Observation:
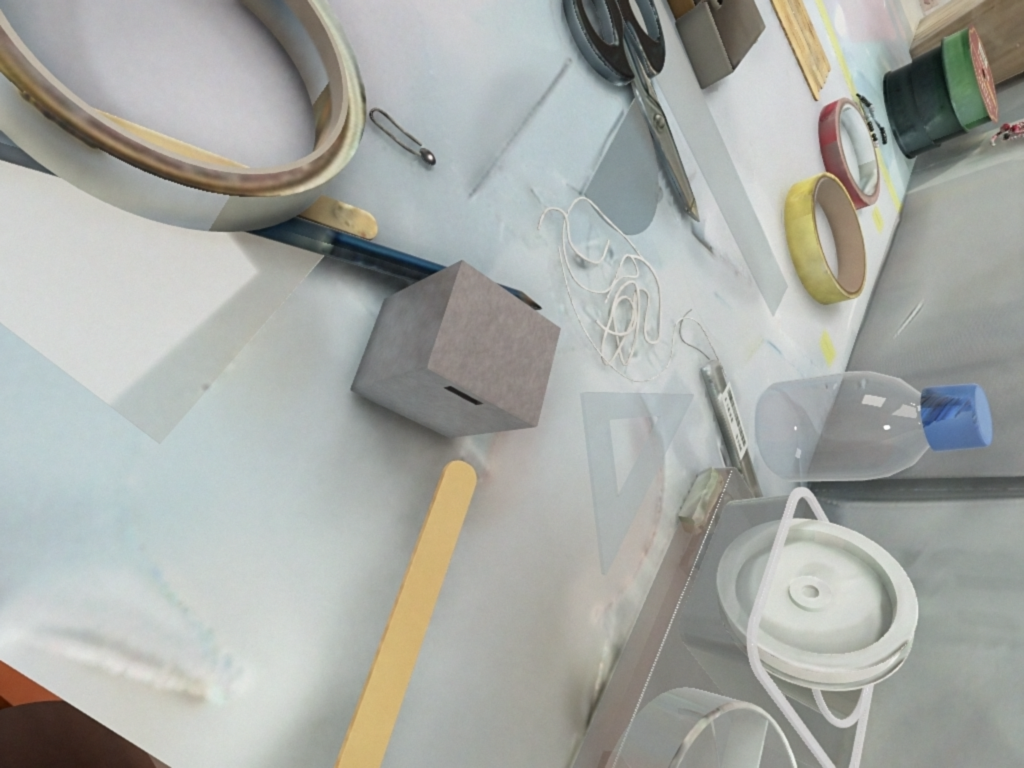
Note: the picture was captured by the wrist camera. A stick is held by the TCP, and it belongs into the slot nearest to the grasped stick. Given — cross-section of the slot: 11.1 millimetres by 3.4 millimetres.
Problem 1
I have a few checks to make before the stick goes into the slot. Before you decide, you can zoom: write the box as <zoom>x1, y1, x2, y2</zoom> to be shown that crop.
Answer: <zoom>340, 380, 620, 660</zoom>
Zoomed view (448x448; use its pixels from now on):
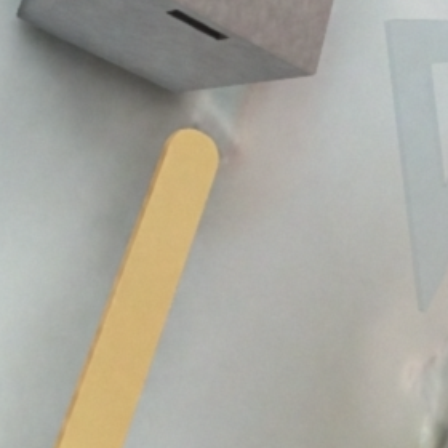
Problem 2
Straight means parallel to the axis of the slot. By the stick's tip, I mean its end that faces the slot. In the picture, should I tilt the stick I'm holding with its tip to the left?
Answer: Yes
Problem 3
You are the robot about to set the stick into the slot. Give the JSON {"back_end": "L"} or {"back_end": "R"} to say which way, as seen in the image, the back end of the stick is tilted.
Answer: {"back_end": "L"}
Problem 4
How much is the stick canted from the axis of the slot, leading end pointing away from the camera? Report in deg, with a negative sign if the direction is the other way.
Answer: 1
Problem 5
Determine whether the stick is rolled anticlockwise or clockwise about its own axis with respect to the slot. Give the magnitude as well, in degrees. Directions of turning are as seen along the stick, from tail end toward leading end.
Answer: 3 degrees anticlockwise
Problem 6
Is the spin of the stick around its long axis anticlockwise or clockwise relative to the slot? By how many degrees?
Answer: 3 degrees anticlockwise
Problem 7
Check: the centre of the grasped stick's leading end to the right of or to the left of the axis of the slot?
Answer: right
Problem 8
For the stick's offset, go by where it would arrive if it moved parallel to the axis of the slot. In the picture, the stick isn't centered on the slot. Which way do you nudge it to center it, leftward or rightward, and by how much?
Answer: Leftward, 5 mm
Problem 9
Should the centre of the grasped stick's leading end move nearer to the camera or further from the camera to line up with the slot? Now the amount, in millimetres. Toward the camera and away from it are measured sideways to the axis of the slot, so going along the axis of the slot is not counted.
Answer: 7 mm nearer
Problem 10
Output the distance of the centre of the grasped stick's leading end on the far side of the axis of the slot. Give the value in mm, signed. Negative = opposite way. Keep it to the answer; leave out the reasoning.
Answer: 7
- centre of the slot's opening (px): (197, 25)
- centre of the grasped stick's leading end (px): (199, 132)
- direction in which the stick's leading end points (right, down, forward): [0.29, -0.87, 0.40]
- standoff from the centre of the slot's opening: 15 mm
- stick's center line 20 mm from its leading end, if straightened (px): (164, 257)
